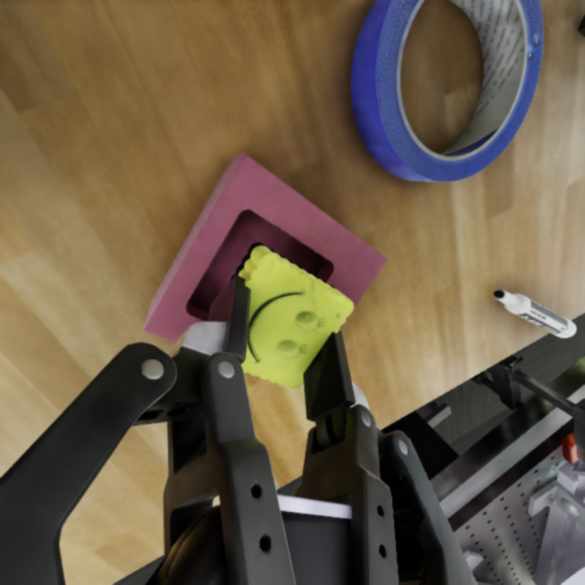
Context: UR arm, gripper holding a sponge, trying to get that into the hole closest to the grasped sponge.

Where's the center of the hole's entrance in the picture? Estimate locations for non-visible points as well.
[264, 287]

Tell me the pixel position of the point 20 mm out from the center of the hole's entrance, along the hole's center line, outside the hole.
[274, 303]

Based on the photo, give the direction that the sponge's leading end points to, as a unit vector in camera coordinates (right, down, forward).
[-0.32, -0.36, 0.88]

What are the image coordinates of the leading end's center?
[271, 309]

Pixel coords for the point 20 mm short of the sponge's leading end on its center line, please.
[282, 328]

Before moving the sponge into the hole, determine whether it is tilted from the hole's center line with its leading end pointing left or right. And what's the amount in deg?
0 degrees

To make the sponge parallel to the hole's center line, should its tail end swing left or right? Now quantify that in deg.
0 degrees

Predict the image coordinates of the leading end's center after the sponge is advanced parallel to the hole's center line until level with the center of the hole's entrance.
[268, 305]

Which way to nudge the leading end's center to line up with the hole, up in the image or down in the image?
Up

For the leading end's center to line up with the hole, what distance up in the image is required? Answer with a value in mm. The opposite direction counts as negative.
10

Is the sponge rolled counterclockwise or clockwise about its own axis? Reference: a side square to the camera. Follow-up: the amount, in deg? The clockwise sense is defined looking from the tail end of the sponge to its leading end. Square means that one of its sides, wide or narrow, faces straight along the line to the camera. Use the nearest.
Counterclockwise, 29 degrees

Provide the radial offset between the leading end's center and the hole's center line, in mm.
10 mm
